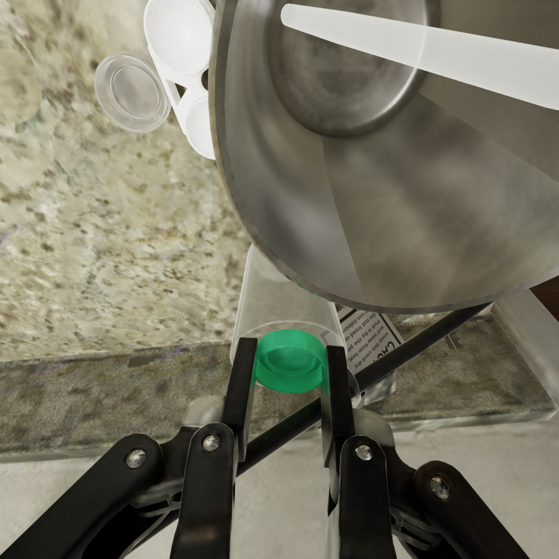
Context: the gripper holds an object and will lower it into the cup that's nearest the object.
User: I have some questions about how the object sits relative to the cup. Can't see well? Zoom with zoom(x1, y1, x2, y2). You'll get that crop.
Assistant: zoom(150, 220, 400, 470)
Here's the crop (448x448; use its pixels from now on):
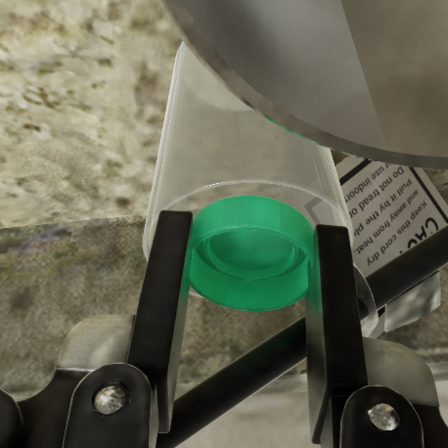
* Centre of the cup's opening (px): (248, 248)
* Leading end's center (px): (251, 238)
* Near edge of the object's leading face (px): (249, 192)
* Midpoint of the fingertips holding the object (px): (251, 244)
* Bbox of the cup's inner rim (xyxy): [148, 184, 347, 300]
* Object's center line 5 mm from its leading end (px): (250, 256)
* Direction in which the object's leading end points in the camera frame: [0.07, -0.60, 0.79]
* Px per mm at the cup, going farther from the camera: 2.3
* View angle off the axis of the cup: 56°
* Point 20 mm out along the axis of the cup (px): (252, 324)
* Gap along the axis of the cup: 4.6 mm
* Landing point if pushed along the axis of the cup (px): (250, 222)
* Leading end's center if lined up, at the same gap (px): (249, 264)
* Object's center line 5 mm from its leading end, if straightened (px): (252, 257)

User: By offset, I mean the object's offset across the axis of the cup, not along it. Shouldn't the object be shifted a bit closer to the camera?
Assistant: No

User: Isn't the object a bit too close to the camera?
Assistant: Yes

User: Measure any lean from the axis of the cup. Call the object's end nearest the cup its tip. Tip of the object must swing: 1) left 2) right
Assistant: 1

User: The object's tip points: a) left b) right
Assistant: b

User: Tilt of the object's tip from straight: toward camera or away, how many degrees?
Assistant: Away, 5°

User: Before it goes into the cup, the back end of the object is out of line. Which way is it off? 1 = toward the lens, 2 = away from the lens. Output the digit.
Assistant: 1
